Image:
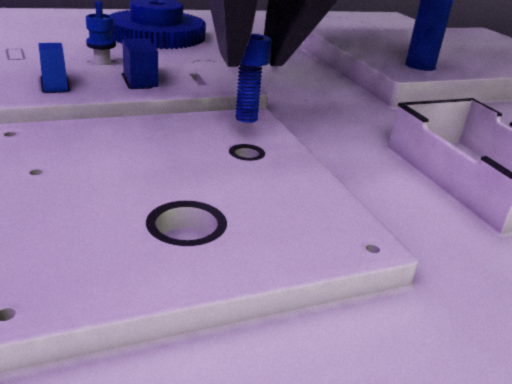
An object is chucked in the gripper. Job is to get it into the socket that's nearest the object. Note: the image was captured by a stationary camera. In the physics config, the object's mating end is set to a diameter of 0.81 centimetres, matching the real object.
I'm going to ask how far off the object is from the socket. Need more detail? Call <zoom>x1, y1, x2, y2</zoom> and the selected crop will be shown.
<zoom>140, 50, 320, 230</zoom>
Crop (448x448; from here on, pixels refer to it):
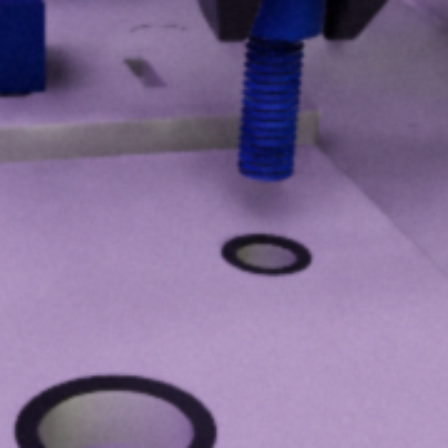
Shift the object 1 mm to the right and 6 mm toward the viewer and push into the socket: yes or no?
No. Swing the object's upper end 2 degrees toward the viewer, pivoting on its lower end. Then make that move, and push it straight in.
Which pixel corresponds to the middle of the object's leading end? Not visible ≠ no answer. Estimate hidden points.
(265, 170)
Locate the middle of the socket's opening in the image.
(266, 254)
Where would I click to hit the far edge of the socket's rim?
(267, 240)
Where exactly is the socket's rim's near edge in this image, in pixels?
(265, 268)
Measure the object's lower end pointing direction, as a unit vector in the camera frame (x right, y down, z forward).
[-0.08, 0.88, 0.47]
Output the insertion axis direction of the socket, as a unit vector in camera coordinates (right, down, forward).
[-0.09, 0.86, 0.51]
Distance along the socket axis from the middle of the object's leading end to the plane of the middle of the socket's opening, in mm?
10 mm
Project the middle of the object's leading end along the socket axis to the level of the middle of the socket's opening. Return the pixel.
(259, 235)
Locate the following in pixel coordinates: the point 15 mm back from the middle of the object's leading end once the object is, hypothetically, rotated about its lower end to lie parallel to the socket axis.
(273, 68)
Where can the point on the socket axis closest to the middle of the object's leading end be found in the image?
(272, 188)
